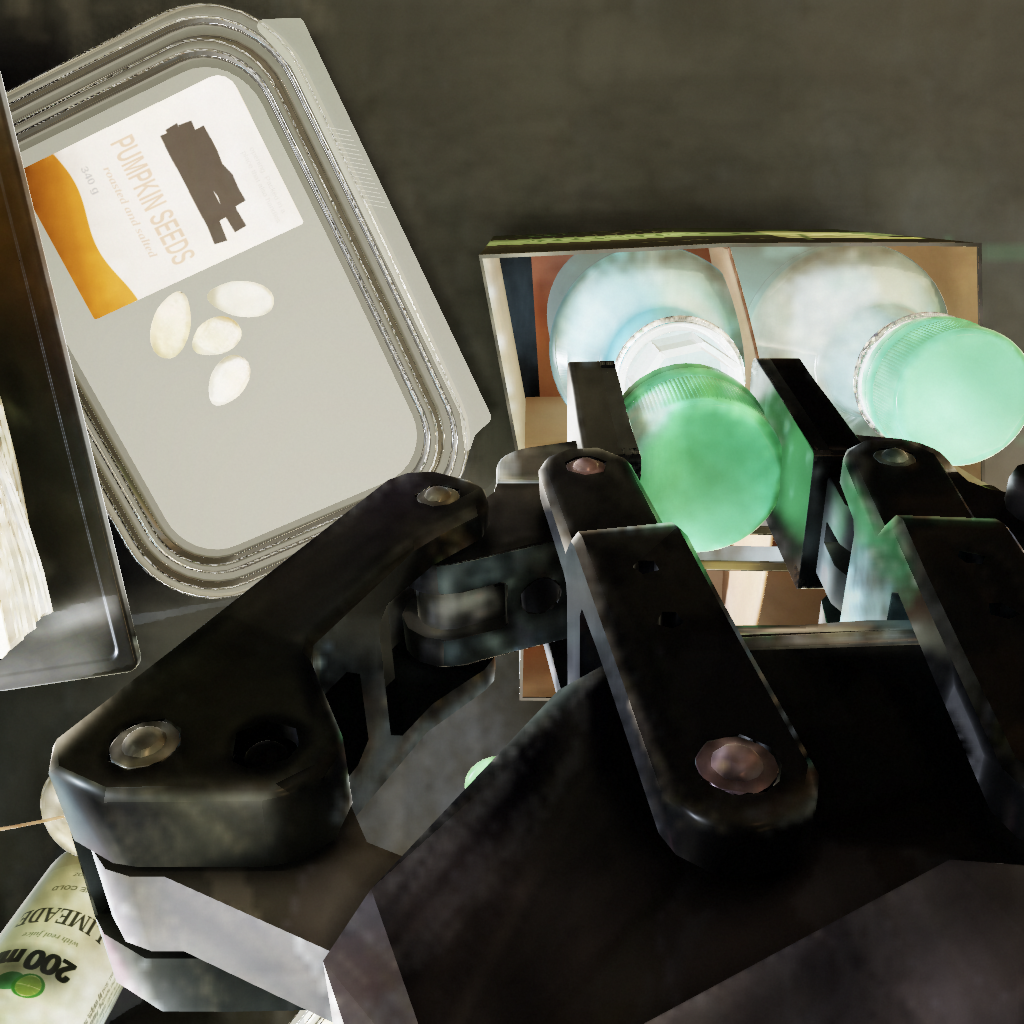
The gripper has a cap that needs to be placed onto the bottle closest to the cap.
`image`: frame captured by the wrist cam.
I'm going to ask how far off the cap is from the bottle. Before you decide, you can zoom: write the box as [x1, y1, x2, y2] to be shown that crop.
[480, 280, 790, 590]
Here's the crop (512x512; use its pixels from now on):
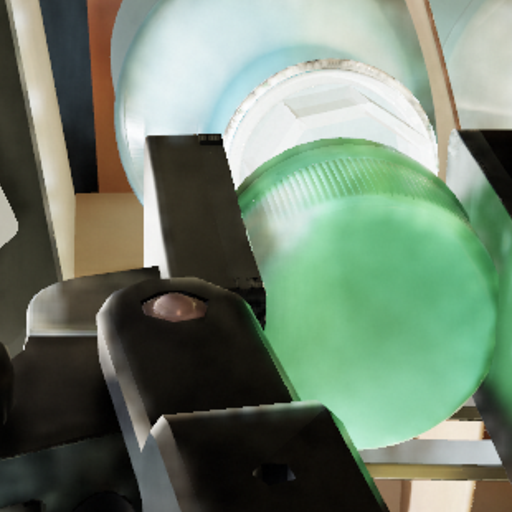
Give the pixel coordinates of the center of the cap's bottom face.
(333, 257)
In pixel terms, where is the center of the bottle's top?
(349, 197)
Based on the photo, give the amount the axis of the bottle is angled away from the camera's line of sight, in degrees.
14°
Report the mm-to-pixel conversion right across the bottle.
9.2
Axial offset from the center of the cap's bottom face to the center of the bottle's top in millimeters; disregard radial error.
Hard to tell from nearly end-on: probably 7 to 27 mm. A side view would settle it.
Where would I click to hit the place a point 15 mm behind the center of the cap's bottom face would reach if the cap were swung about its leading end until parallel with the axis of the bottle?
(356, 292)
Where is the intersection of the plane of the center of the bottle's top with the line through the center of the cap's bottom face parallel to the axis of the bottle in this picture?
(310, 222)
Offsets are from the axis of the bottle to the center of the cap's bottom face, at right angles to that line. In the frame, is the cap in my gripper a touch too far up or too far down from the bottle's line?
down
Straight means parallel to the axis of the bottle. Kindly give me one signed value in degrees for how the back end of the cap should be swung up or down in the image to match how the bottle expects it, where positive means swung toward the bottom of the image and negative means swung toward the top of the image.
-8°
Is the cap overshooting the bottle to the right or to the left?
left
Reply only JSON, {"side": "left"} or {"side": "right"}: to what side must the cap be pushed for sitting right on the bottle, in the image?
{"side": "right"}
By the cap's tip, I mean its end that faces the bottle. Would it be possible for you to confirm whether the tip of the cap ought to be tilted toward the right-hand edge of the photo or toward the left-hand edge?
It ought to be tilted toward the right-hand edge.
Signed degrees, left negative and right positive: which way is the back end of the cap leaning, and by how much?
+2°
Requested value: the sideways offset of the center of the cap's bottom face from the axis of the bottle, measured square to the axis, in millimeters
5 mm
